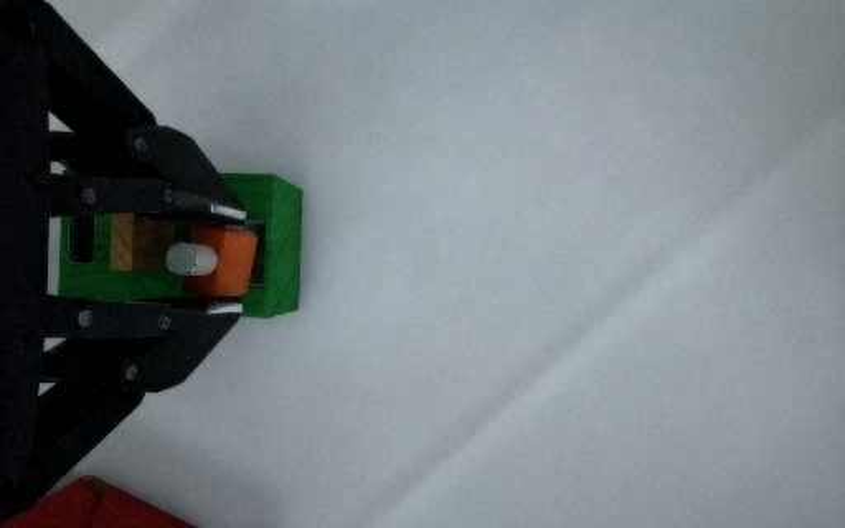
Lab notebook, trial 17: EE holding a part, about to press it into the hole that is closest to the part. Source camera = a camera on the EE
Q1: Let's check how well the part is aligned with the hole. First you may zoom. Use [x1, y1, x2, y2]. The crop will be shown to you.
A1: [150, 180, 330, 360]
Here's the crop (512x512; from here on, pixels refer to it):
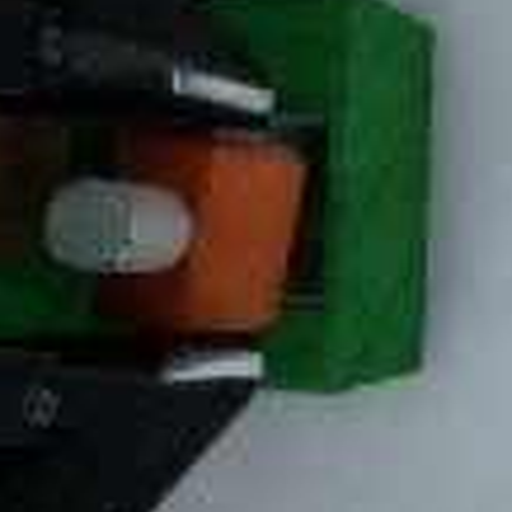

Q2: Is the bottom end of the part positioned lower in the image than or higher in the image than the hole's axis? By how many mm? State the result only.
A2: 3.5 mm lower

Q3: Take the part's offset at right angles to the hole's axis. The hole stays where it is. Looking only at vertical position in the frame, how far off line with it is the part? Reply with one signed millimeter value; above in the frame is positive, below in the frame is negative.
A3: -3.5 mm

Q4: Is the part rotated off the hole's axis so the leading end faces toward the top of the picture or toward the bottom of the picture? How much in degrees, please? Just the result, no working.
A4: 0°

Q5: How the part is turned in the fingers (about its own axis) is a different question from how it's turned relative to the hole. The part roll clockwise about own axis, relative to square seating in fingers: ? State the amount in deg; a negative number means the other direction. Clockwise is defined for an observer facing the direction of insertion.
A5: 10

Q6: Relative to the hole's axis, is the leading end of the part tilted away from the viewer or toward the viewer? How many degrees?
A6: 0°

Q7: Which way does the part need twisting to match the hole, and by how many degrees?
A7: Counterclockwise, 10°

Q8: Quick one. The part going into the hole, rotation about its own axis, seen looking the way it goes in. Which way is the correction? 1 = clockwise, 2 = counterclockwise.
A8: 2
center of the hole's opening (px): x=263, y=207
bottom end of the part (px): x=247, y=232
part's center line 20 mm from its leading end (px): x=168, y=229
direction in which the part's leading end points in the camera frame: [0.06, 0.01, 1.00]
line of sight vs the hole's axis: 25°
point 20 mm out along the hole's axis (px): x=189, y=201
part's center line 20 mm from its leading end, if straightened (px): x=169, y=229
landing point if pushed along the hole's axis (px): x=260, y=232
